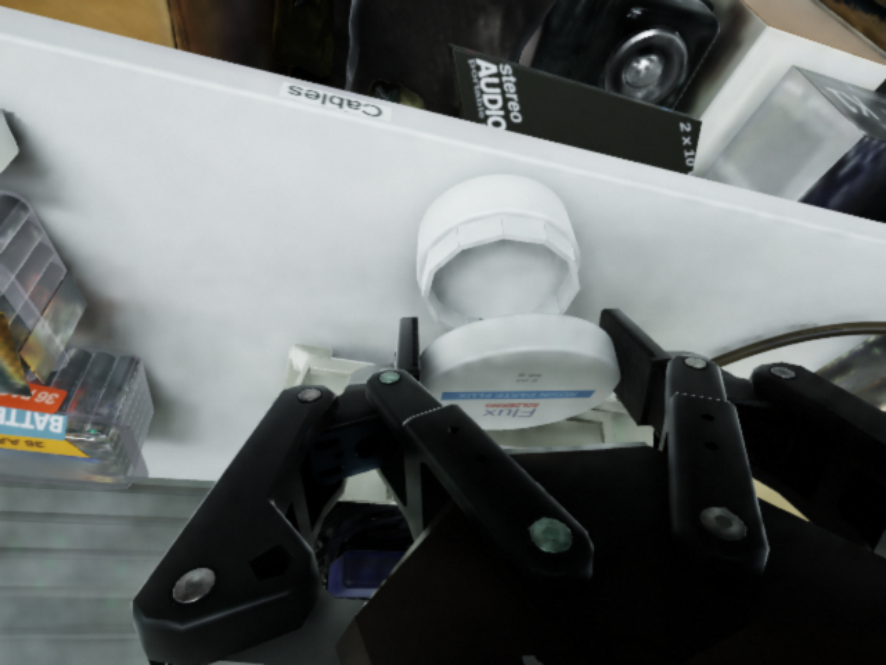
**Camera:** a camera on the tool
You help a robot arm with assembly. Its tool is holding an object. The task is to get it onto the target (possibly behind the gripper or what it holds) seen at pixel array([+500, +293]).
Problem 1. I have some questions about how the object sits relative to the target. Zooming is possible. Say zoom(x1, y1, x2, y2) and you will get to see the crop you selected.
zoom(320, 130, 640, 450)
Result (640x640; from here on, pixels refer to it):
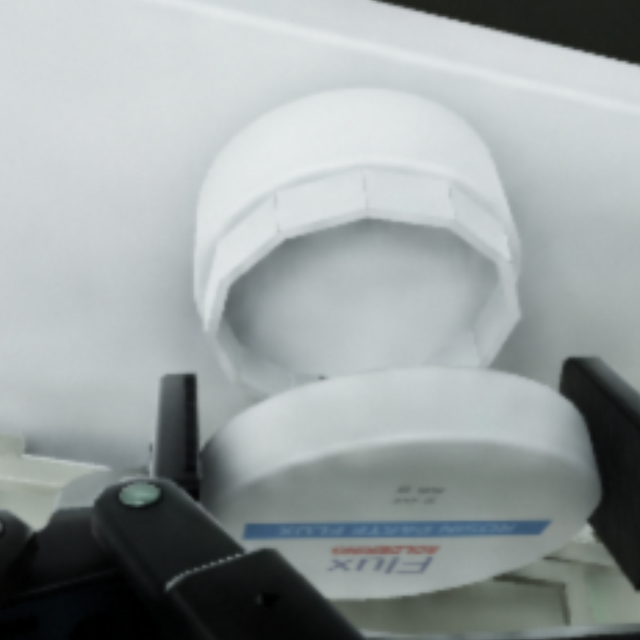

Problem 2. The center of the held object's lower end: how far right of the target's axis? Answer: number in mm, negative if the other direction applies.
0.7

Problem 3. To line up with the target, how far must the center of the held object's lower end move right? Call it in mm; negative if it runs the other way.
-0.7

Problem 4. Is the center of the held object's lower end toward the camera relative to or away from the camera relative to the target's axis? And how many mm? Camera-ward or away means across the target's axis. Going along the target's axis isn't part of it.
0.7 mm away

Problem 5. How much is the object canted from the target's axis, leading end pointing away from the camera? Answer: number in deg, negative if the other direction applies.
-7

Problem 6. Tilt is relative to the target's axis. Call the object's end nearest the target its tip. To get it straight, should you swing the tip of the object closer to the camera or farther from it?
farther

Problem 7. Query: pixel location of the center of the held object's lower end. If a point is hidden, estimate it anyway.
(385, 464)

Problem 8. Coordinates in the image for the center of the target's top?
(362, 327)

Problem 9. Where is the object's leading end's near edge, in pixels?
(372, 363)

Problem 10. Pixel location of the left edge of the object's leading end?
(196, 489)

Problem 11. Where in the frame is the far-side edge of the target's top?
(374, 416)

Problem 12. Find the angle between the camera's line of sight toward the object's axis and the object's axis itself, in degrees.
64

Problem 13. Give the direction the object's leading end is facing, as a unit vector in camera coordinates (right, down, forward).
[-0.06, -0.86, 0.50]

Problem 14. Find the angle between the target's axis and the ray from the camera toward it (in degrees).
49

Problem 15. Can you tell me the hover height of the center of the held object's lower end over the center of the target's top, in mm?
29.5

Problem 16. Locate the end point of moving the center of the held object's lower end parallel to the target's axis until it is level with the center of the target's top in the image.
(366, 329)

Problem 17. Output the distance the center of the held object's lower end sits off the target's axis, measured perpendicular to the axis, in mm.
1.0
